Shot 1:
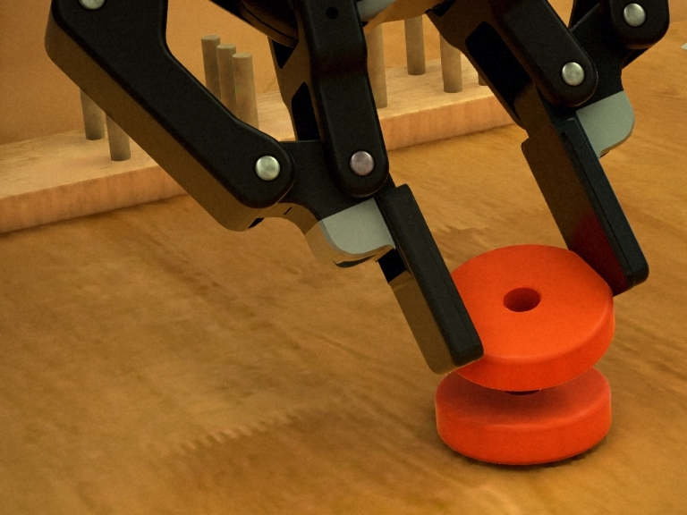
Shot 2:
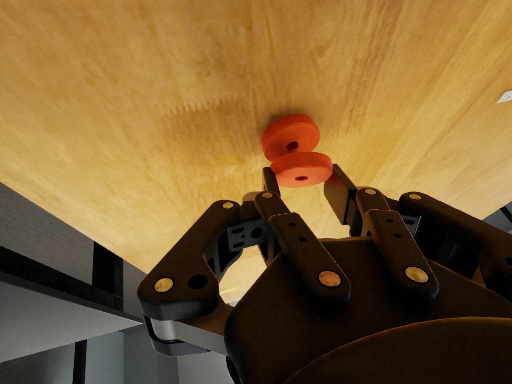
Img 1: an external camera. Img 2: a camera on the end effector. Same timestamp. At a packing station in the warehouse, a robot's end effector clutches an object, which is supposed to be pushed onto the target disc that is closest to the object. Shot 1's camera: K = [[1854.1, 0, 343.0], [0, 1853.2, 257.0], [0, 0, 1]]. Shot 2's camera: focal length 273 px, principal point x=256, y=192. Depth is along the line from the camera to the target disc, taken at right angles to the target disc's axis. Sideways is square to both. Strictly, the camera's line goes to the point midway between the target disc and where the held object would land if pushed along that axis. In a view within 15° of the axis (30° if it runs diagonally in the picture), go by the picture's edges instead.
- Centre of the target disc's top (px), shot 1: x=522, y=386
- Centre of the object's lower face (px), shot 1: x=525, y=332
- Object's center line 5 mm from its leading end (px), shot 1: x=523, y=314
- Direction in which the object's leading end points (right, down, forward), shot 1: [0.15, 0.77, 0.62]
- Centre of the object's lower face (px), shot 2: x=299, y=164
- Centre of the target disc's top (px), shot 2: x=292, y=146
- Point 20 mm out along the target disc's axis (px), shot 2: x=303, y=171
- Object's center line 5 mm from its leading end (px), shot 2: x=300, y=171
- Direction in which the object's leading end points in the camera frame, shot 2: [-0.05, -0.96, 0.29]
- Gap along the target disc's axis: 13.2 mm
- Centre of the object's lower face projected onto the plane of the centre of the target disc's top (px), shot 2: x=293, y=147
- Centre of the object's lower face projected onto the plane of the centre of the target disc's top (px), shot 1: x=528, y=389
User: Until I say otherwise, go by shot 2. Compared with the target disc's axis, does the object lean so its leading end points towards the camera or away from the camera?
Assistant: Towards
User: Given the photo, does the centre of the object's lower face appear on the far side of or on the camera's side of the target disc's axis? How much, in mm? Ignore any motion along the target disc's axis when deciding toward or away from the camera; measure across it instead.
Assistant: 1.9 mm to the far side
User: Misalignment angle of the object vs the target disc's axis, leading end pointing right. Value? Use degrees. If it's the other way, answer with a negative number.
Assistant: +16
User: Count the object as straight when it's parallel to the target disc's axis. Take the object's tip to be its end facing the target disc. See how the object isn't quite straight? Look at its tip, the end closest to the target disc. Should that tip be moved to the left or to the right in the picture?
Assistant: Left
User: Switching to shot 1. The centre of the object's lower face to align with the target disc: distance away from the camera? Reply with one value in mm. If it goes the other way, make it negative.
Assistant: +1.4
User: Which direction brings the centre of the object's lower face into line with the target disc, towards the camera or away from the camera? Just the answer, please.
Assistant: Away
